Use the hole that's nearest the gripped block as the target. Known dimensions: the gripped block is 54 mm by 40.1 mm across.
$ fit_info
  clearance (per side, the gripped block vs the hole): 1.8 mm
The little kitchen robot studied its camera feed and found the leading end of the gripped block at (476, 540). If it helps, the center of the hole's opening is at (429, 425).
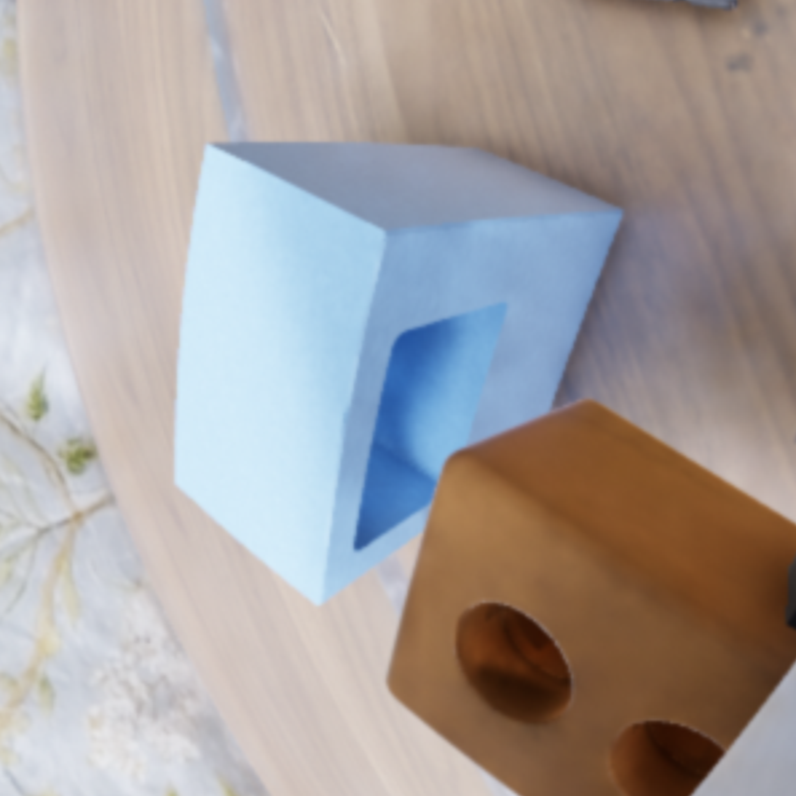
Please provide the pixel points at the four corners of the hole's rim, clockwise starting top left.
(395, 334), (510, 299), (454, 487), (352, 555)

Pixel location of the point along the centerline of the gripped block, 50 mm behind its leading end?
(718, 705)

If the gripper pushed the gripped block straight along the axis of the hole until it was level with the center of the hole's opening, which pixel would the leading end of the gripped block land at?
(333, 444)

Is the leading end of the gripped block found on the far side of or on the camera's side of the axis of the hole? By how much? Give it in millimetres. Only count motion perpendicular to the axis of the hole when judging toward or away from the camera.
camera's side, 32 mm

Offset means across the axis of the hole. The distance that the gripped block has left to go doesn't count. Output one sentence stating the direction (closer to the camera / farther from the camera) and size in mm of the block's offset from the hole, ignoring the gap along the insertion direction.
The block is 32 mm closer to the camera.

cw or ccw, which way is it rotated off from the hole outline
cw

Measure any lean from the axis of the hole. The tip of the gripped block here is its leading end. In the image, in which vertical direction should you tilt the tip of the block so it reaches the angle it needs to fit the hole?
Down

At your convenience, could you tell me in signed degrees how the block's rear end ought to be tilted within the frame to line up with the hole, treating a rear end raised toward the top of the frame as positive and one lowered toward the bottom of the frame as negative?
+4°

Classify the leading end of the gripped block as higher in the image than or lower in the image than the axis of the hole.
lower

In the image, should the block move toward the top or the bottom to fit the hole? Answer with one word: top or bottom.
top

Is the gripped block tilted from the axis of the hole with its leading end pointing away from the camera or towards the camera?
away

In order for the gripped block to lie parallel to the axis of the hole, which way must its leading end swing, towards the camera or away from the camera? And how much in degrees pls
towards, 3 deg
